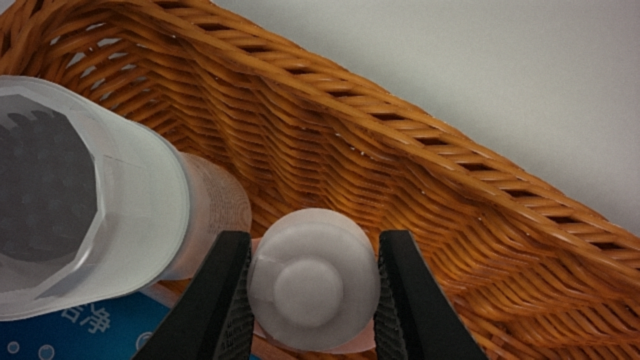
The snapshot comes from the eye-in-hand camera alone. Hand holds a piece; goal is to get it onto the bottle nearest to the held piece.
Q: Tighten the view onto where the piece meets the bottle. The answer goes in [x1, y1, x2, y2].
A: [180, 90, 450, 360]
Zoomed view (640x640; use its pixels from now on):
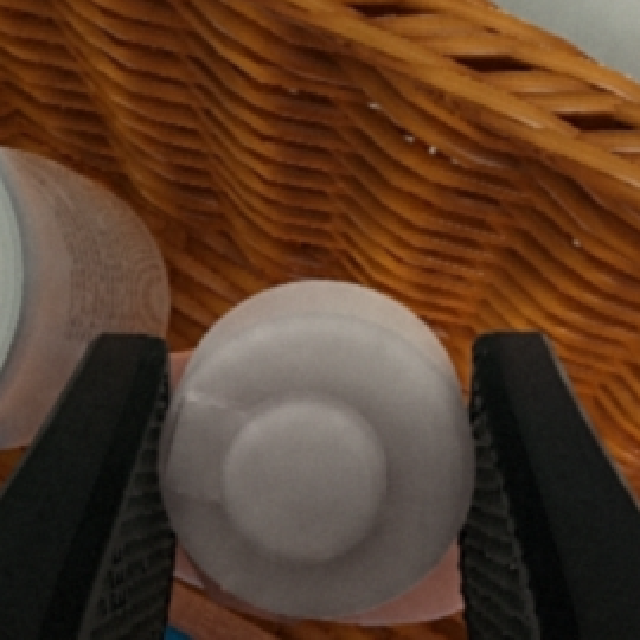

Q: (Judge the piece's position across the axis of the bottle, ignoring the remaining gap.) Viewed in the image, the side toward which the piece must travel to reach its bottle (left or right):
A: Left

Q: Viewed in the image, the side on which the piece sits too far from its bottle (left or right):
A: Right

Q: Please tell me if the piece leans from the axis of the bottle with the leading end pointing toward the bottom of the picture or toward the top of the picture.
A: Up

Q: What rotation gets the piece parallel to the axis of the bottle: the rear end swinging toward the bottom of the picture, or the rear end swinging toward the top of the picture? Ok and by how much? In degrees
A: 15 degrees up

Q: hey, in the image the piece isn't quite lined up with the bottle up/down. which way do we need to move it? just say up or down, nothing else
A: down

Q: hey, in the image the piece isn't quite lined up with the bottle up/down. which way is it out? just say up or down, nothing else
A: up

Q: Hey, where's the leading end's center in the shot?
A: (320, 416)

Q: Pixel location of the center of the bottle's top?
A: (280, 516)

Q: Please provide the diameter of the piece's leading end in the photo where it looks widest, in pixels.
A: 285

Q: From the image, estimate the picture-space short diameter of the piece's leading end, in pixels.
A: 273

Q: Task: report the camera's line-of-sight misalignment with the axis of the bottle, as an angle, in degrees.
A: 8

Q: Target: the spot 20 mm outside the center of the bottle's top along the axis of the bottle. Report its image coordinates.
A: (265, 548)

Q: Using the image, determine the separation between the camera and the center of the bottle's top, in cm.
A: 13.0 cm

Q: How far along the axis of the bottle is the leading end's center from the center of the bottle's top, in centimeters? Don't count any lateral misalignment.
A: Can't tell exactly from nearly end-on: about 0.10 to 1.50 cm. A look from the side would help.

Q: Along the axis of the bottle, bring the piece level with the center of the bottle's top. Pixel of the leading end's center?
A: (322, 412)

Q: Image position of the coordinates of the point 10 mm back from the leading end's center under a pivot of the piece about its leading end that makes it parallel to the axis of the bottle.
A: (317, 422)
